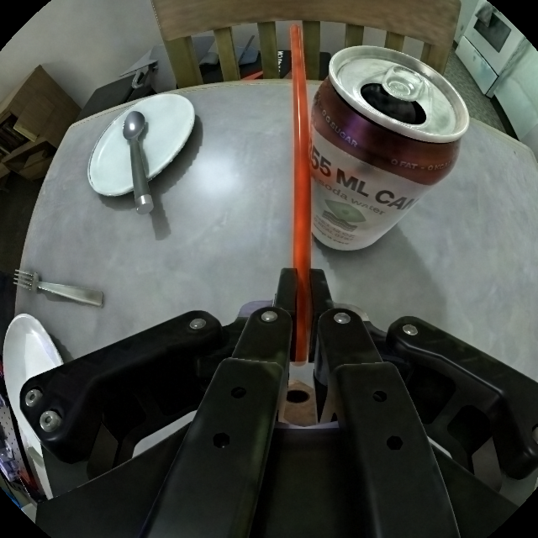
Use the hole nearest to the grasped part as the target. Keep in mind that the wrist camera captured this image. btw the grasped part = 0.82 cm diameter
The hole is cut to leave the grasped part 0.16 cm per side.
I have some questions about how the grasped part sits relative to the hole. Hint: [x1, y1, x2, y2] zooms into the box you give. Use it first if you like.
[220, 310, 360, 450]
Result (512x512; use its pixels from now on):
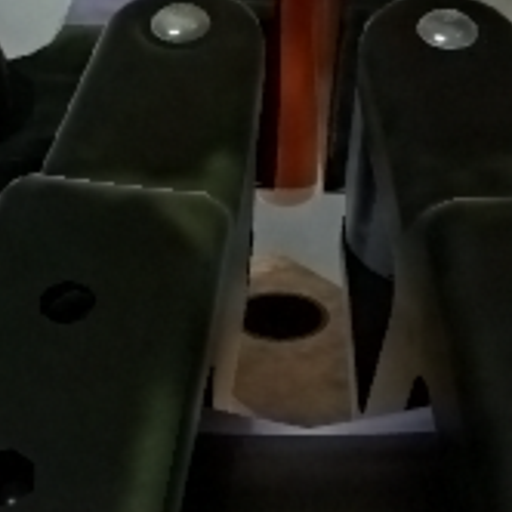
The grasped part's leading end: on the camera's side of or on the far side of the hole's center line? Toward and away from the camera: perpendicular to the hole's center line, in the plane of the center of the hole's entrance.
Far side
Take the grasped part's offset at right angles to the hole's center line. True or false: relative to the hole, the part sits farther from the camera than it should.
True
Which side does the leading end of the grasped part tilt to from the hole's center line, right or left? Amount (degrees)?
Left, 1°
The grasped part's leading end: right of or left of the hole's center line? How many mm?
Left, 0.2 mm
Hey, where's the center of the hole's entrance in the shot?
(279, 315)
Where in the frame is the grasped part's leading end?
(284, 197)
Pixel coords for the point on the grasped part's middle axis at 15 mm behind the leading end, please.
(291, 85)
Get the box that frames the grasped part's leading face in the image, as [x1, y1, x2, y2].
[253, 187, 316, 208]
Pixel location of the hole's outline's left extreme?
(236, 313)
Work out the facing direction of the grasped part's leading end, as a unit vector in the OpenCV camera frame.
[-0.03, 1.00, -0.04]
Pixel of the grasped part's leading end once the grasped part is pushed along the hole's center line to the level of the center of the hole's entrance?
(278, 306)
